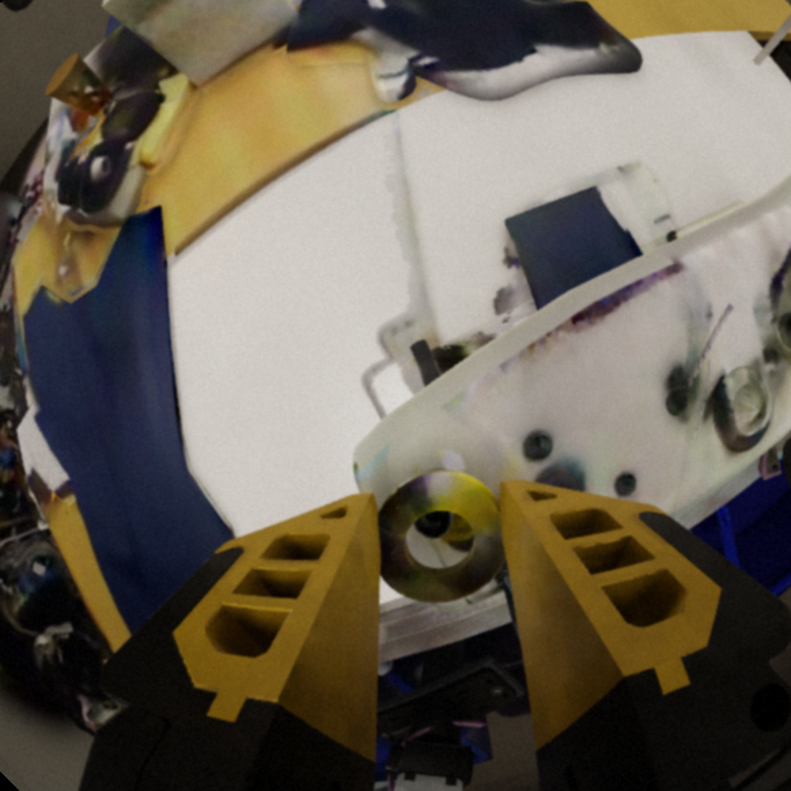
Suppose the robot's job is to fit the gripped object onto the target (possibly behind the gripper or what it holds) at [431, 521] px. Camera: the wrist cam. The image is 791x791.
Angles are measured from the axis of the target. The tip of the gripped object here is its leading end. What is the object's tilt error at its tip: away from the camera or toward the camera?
The tip is off by 4° away from the camera.
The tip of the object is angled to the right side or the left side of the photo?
It is angled to the left side.
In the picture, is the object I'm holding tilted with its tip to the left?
Yes
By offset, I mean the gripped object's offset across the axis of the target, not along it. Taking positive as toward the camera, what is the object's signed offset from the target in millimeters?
-1.9 mm
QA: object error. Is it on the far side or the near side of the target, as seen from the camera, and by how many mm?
Far side, 1.9 mm
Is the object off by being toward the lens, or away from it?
Away from the lens, 1.9 mm.
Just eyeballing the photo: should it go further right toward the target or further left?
It should go further left.
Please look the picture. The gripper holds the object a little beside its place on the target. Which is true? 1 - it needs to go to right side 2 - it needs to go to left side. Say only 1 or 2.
2
